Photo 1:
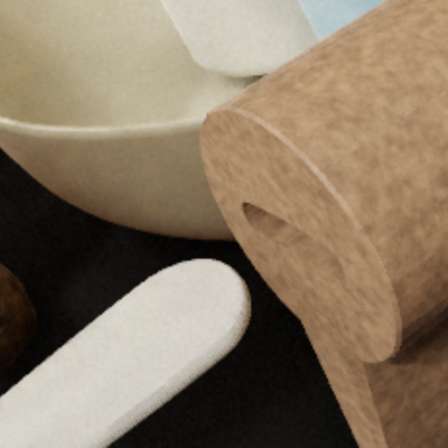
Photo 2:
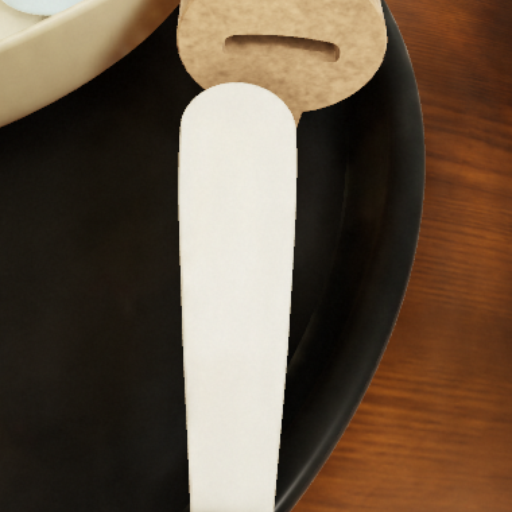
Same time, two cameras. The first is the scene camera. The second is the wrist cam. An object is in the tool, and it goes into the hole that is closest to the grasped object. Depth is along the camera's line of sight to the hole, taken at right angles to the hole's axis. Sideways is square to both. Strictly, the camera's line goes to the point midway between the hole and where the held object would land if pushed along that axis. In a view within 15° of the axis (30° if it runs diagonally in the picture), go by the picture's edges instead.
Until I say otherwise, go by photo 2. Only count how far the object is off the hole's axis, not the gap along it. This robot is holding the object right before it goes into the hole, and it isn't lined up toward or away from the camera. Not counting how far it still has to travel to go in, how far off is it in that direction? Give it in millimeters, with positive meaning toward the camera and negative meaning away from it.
-4.9 mm

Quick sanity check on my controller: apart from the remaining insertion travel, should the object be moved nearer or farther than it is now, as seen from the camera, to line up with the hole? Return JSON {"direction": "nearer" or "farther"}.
{"direction": "nearer"}

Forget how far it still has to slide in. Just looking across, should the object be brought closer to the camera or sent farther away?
closer

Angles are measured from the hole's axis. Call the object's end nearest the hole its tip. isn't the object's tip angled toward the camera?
yes

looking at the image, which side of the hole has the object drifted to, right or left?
left

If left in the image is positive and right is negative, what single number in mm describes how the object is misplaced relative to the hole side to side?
+8.6 mm

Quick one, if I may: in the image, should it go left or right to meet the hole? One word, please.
right
